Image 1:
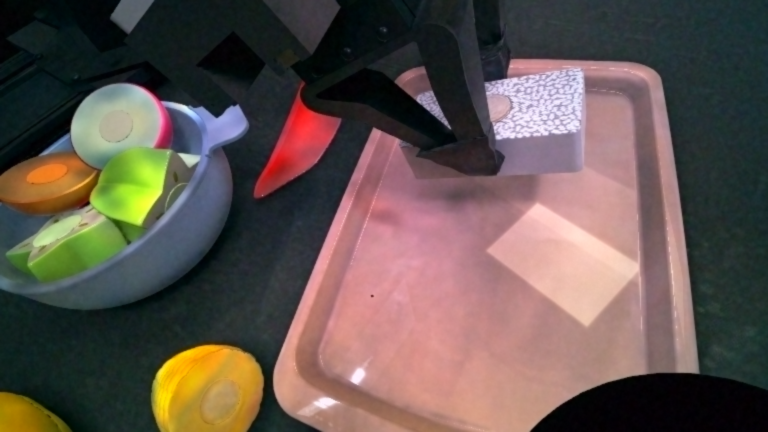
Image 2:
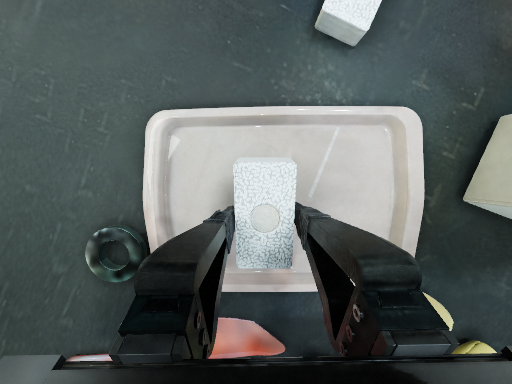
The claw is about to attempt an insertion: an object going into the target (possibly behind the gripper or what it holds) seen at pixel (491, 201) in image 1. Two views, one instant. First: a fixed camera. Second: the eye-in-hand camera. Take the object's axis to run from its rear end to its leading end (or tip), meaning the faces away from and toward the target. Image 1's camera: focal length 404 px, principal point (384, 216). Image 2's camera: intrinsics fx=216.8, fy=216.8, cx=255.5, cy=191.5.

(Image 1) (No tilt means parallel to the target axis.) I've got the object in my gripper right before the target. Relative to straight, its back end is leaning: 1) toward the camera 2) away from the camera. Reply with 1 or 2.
2
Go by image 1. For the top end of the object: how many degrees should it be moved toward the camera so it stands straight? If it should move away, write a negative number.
+2°
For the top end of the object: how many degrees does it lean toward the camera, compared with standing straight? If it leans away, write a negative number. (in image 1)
-2°
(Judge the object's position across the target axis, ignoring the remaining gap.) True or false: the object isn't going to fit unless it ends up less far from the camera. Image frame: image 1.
True
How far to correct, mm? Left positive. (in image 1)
2.8 mm
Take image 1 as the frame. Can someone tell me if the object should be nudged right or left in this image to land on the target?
It should be nudged left.
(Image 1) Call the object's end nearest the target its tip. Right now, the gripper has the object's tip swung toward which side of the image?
Right
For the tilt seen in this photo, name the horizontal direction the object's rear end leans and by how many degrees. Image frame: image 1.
Left, 10°
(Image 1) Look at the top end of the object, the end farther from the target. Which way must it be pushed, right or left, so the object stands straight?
Right
